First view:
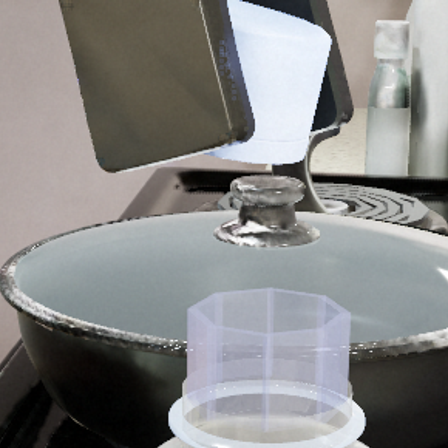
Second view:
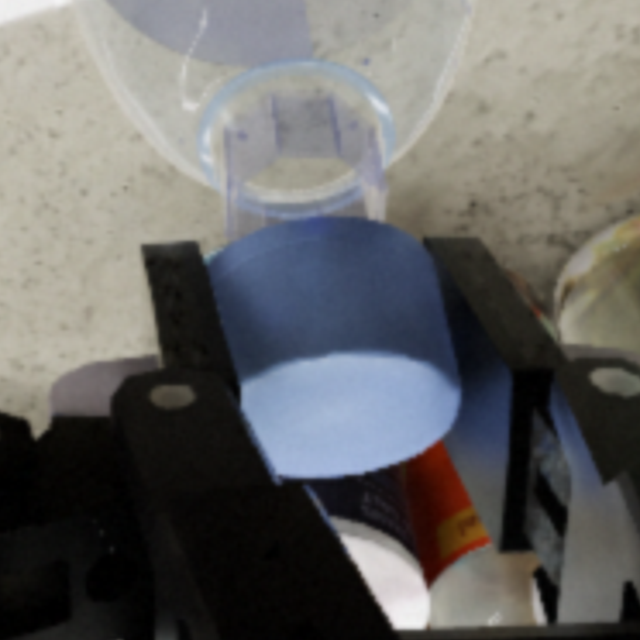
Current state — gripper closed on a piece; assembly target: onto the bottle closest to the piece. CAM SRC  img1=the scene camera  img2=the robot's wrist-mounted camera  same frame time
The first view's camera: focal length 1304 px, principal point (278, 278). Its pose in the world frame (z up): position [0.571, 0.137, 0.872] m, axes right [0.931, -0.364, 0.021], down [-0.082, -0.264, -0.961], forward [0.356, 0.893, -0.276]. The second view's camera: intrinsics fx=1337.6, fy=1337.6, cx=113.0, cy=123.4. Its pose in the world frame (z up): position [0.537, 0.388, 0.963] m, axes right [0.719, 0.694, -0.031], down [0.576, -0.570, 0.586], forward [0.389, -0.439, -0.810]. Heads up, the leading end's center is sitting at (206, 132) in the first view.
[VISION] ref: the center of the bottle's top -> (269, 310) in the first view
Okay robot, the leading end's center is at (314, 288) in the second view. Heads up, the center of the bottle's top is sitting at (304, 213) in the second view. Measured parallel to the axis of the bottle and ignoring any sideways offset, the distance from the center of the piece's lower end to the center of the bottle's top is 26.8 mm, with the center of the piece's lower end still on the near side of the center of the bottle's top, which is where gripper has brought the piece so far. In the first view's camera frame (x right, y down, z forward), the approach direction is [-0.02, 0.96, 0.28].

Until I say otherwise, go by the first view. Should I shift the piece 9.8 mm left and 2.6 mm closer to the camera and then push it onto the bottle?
Not yet. That move goes the wrong way. Swing the piece's rear end 12 degrees left and 2 degrees farther from the camera, pivoting on its leading end. Move the piece 9.8 mm right and 2.6 mm closer to the camera. Then push it straight on.
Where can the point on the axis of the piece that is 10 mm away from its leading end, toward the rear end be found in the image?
(221, 67)
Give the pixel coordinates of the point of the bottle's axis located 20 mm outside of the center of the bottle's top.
(271, 182)
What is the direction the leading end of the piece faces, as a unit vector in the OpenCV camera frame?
[-0.24, 0.93, 0.30]
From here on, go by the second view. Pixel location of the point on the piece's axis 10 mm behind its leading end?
(325, 357)
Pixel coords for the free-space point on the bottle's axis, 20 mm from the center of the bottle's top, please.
(317, 309)
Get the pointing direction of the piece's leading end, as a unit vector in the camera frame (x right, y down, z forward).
[-0.03, -0.74, 0.67]
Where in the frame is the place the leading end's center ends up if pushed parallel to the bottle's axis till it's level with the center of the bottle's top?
(297, 158)
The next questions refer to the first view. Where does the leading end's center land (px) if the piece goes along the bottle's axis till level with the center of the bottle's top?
(205, 304)
